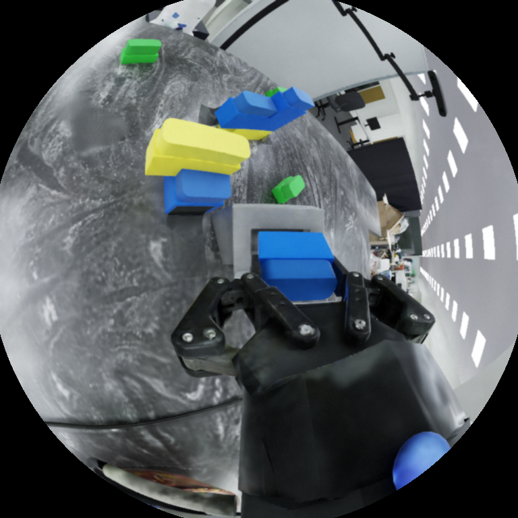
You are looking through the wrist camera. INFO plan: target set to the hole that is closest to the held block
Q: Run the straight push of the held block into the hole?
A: Not yet. Swing the held block's back end 5.1° right and 18.5° up in the image, pivoting on its leading end. Move the held block 6 mm left and 3 mm down in the image. Then push it straight in.
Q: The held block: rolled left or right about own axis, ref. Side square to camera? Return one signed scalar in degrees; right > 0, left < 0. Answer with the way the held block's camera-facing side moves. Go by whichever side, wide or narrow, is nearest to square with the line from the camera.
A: 17.3
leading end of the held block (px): [289, 244]
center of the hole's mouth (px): [280, 243]
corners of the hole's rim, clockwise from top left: [250, 228], [310, 229], [307, 257], [250, 258]
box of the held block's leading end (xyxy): [257, 231, 322, 256]
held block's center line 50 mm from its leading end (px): [298, 282]
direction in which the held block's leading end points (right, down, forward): [-0.01, -0.66, 0.75]
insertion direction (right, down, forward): [-0.11, -0.38, 0.92]
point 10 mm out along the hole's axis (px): [283, 246]
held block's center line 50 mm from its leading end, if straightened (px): [306, 265]
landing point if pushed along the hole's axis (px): [286, 240]
